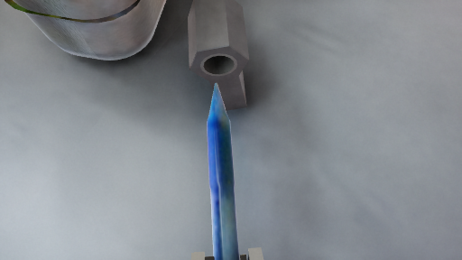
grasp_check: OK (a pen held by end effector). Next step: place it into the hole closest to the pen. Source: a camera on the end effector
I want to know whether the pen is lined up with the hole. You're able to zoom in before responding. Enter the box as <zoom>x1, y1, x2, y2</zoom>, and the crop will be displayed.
<zoom>140, 20, 300, 180</zoom>
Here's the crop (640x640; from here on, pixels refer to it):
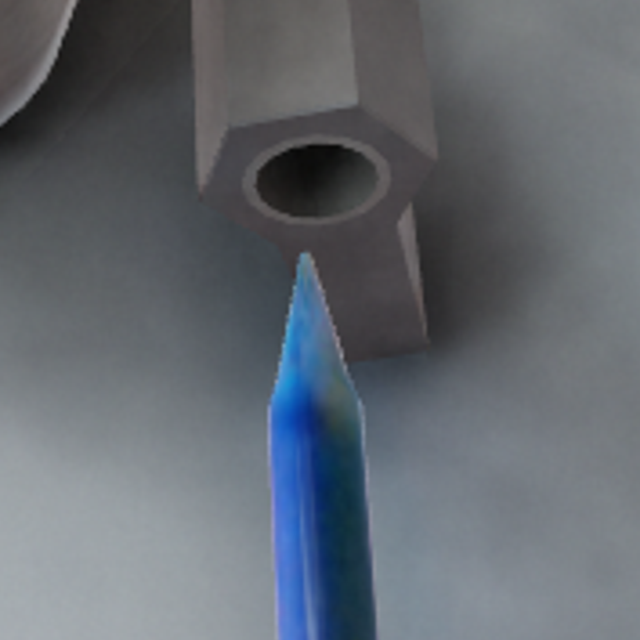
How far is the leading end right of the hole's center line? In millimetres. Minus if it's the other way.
-1.8
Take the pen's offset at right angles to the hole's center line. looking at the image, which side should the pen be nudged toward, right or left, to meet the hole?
right
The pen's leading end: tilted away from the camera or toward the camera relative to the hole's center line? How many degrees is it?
0°
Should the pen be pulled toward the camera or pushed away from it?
pushed
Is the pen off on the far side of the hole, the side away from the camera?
No
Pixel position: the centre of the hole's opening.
[317, 182]
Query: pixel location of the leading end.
[305, 255]
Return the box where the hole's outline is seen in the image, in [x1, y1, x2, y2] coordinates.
[254, 143, 379, 218]
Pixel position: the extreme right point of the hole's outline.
[379, 178]
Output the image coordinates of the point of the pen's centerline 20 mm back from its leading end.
[317, 424]
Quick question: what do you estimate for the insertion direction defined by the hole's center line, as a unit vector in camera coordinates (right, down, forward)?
[-0.08, -0.90, 0.42]
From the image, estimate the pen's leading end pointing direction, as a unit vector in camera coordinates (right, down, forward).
[-0.08, -0.91, 0.41]
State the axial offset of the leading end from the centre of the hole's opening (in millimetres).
11.0 mm
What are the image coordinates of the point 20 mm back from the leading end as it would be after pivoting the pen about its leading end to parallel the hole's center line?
[317, 423]
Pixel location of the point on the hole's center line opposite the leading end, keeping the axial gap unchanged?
[323, 266]
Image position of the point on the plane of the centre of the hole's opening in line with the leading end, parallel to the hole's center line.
[299, 170]
